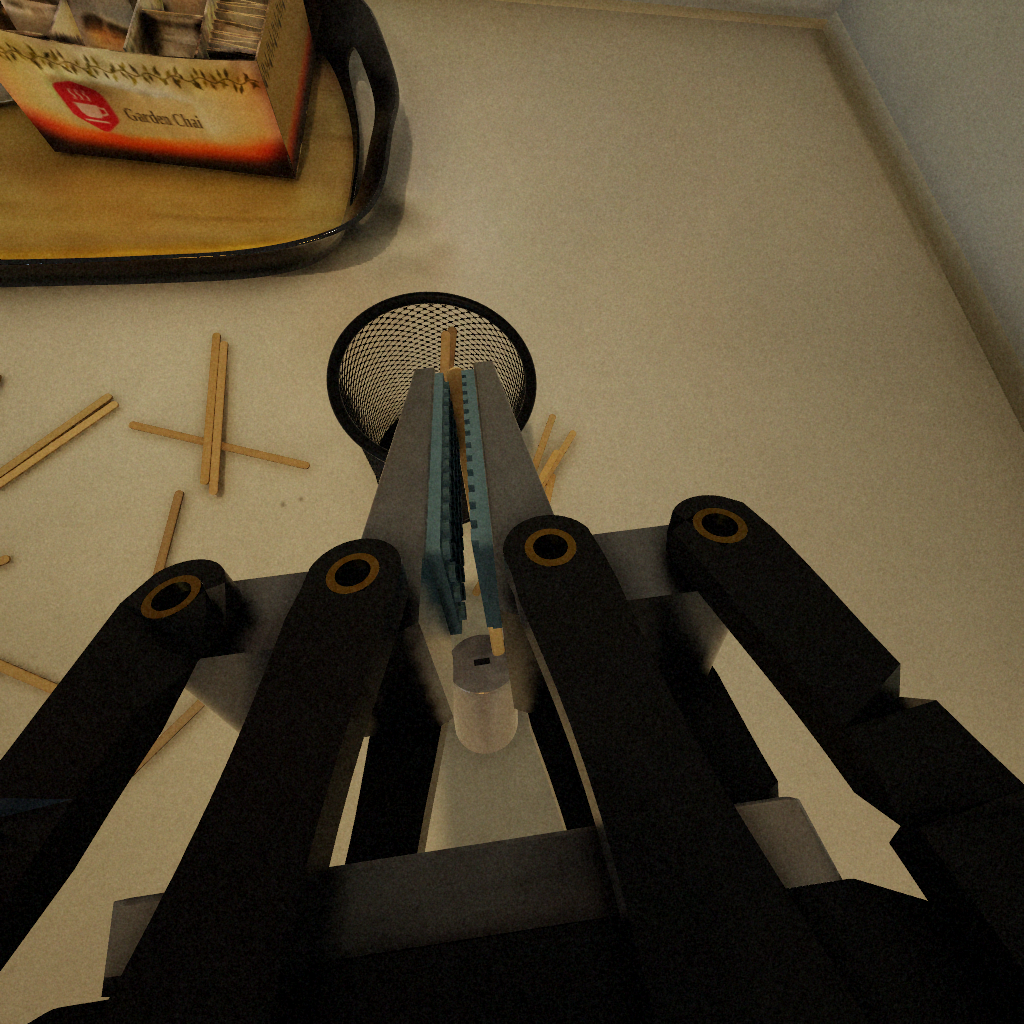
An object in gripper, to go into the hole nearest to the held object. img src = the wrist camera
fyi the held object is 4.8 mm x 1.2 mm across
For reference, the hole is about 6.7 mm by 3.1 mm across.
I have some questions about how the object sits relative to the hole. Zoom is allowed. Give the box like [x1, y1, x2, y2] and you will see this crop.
[430, 600, 530, 700]
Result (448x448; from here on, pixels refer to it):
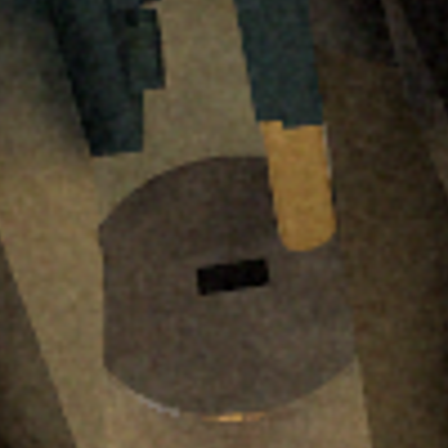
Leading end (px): (309, 244)
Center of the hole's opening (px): (232, 276)
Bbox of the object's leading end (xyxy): [282, 231, 336, 257]
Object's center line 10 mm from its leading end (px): (297, 168)
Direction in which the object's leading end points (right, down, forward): [0.08, 0.82, 0.56]
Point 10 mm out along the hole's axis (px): (227, 204)
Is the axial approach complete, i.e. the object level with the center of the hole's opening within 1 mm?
No
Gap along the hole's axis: 12.5 mm
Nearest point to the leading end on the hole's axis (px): (226, 186)
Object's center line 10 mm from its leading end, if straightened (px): (306, 165)
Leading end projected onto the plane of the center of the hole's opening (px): (313, 334)
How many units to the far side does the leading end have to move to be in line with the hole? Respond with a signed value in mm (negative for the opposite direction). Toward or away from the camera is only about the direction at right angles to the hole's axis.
7.0
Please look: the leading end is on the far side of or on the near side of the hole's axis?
Near side
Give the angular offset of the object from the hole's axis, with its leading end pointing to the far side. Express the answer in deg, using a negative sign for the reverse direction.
0.8
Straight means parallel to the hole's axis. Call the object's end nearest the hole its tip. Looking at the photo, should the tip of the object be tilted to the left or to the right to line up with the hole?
To the left.
